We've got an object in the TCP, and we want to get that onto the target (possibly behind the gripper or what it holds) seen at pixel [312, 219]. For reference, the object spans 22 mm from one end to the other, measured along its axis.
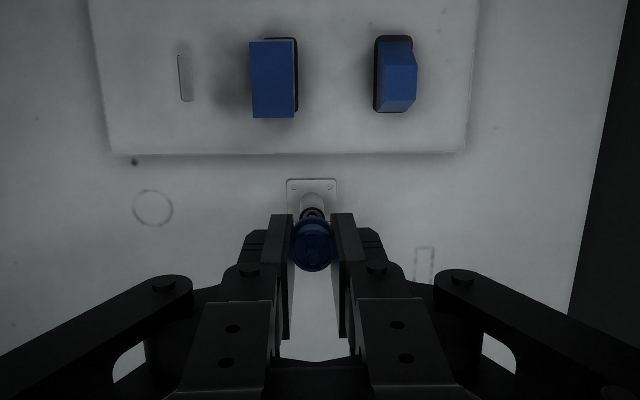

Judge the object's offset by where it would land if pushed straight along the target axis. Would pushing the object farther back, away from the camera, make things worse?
Yes
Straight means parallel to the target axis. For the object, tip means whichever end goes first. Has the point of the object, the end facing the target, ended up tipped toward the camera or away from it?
Away from it
